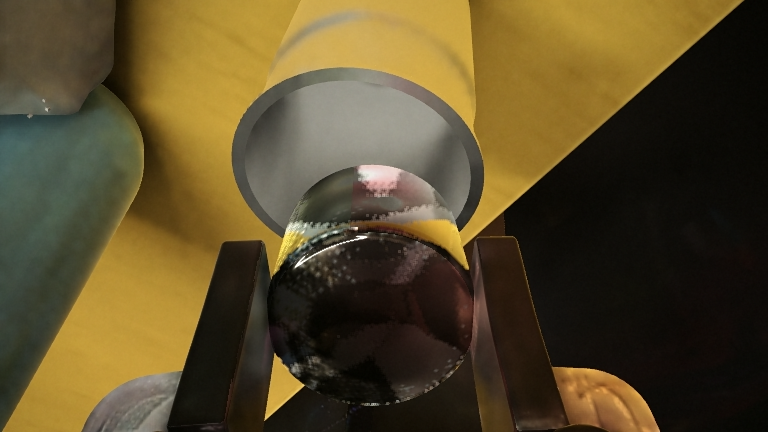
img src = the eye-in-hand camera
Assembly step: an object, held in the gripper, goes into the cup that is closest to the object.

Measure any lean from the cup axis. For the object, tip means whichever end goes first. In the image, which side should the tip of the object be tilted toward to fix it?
Right
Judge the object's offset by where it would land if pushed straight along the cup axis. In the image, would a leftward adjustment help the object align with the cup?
Yes
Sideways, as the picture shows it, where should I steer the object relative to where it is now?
Further left
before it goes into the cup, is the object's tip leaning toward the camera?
no
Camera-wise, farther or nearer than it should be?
Farther
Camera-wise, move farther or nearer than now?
Nearer
